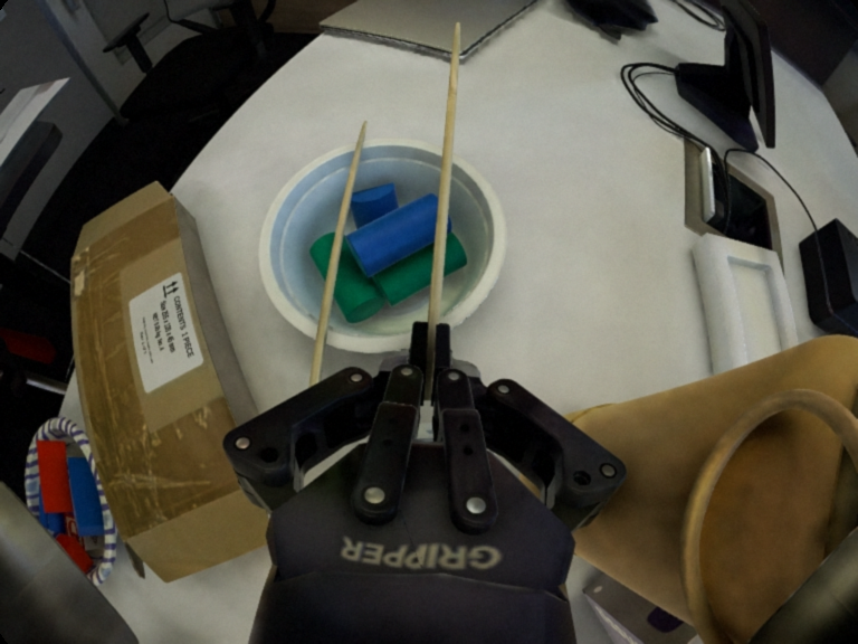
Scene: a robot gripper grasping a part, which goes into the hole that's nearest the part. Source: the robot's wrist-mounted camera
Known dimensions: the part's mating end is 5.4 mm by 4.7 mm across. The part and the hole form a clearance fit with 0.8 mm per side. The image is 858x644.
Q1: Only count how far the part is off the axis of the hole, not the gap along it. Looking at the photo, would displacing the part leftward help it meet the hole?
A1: No
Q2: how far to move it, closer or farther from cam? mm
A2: farther, 6.8 mm
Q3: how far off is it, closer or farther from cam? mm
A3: closer, 6.8 mm
